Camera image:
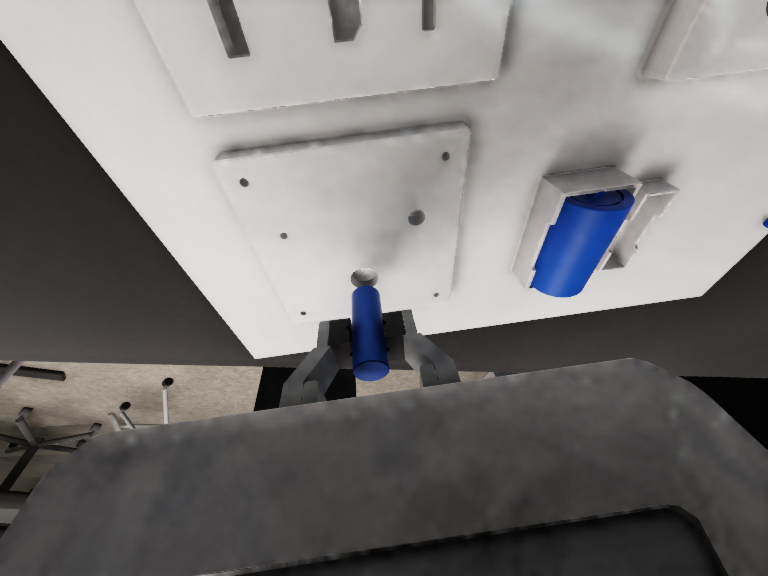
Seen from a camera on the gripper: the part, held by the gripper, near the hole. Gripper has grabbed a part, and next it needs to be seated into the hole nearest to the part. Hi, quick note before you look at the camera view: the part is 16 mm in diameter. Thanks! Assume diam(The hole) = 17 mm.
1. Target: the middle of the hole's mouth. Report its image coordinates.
[364, 278]
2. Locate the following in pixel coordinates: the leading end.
[365, 295]
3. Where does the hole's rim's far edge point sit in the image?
[365, 288]
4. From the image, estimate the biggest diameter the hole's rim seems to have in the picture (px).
28 px
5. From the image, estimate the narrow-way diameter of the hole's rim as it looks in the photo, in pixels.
20 px
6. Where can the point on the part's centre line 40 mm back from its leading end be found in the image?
[370, 354]
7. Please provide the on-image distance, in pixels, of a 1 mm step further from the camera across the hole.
1.2
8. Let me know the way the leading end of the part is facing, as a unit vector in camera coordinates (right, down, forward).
[-0.10, -0.65, 0.75]
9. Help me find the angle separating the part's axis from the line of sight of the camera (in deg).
42.2 degrees
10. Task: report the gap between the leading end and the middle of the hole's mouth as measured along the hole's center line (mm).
16.6 mm
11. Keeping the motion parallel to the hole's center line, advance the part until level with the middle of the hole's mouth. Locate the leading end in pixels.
[364, 276]
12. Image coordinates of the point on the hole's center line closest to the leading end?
[366, 298]
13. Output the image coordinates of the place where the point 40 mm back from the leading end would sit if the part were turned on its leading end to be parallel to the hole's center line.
[370, 357]
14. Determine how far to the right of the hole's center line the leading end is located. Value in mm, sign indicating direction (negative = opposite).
-0.4
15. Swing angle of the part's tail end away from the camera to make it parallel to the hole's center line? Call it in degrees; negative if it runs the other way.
4.0
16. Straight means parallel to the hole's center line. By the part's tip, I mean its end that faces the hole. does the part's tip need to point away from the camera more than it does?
no
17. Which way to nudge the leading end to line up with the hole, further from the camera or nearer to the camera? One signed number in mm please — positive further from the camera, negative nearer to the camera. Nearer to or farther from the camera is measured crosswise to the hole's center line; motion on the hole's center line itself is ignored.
2.2
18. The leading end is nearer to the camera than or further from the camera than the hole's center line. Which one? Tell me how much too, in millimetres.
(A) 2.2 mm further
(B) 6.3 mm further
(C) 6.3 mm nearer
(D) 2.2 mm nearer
D
